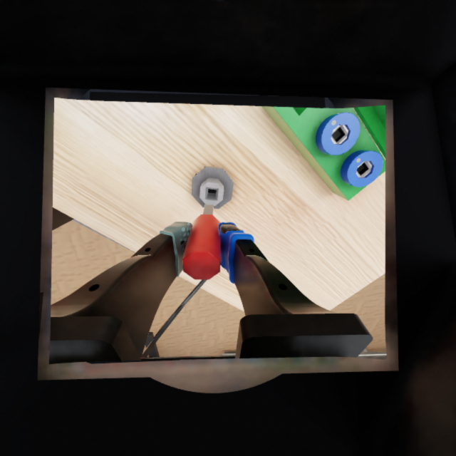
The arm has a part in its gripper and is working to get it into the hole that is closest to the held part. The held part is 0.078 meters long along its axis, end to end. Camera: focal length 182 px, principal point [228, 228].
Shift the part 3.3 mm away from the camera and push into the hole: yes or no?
No. That move goes the wrong way. Twist the part 5° clockwise, as seen from its back end. Shift the part 3.3 mm toward the camera. Then push it straight in.
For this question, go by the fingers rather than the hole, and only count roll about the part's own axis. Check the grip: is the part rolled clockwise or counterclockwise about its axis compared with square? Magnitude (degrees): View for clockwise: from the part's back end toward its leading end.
Unclear from this view: probably between 10° clockwise and 22° counterclockwise. I'd look again from closer, or from another side.
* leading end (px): [209, 207]
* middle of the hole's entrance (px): [211, 194]
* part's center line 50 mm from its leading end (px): [205, 237]
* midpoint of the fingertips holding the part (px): [206, 230]
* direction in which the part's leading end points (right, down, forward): [-0.04, -0.48, 0.88]
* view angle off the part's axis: 22°
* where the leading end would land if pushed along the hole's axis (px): [210, 197]
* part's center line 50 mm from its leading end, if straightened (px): [204, 236]
